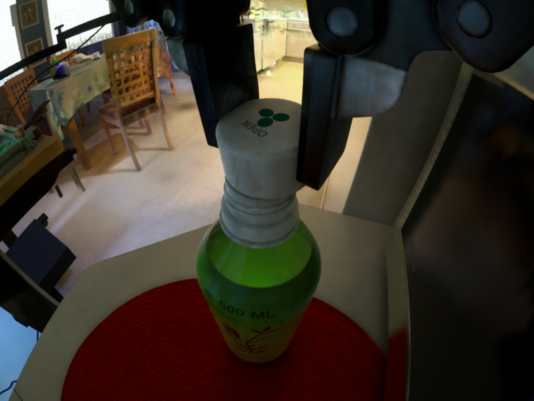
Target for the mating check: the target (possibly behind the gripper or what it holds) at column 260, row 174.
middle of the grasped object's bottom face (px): (269, 164)
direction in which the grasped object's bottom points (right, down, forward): [0.05, 0.60, 0.80]
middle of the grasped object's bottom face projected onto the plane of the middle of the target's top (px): (269, 177)
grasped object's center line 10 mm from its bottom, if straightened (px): (271, 138)
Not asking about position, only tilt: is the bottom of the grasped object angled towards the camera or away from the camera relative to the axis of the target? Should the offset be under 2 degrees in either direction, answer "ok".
away
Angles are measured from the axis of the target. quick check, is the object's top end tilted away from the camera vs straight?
no
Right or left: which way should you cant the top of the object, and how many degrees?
Right, 5 degrees
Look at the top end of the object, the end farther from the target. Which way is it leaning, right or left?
Left
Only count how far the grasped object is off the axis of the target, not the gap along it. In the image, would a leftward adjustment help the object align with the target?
Yes
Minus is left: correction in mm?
-3.0 mm
